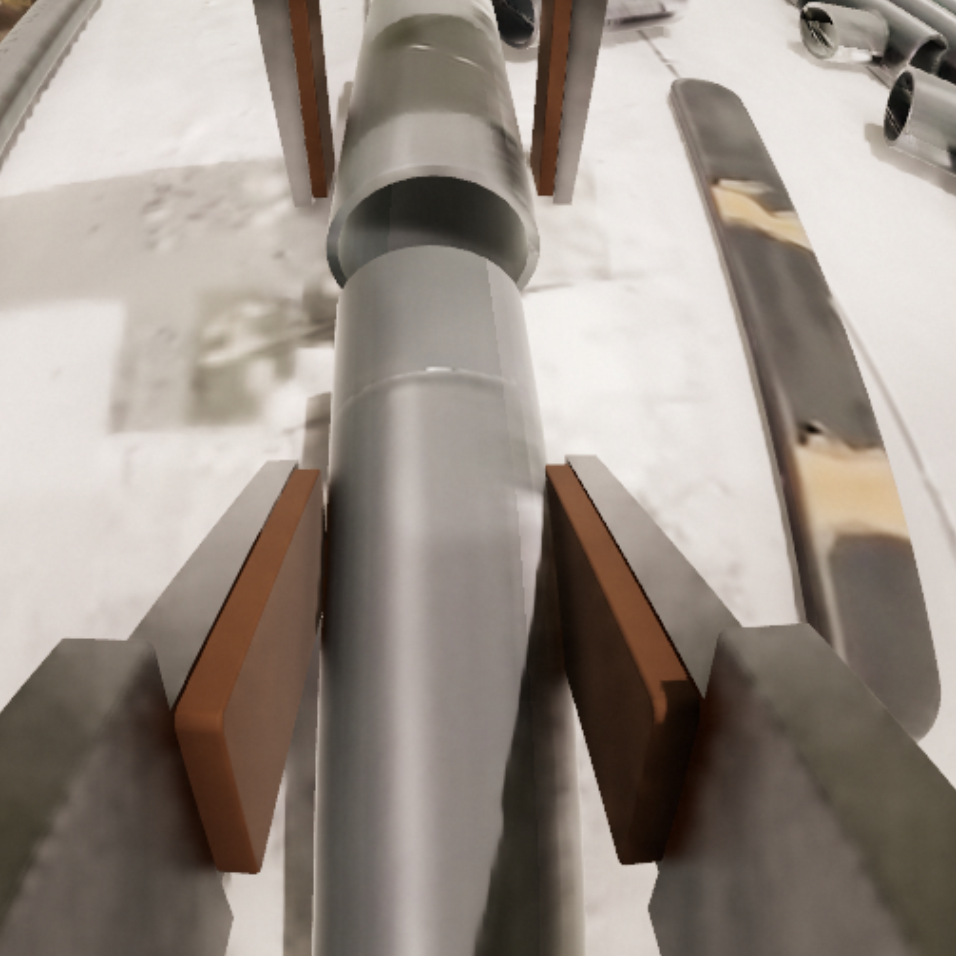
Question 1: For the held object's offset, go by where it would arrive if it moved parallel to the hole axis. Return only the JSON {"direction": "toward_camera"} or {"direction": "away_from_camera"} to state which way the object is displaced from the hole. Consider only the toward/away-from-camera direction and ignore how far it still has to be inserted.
{"direction": "away_from_camera"}
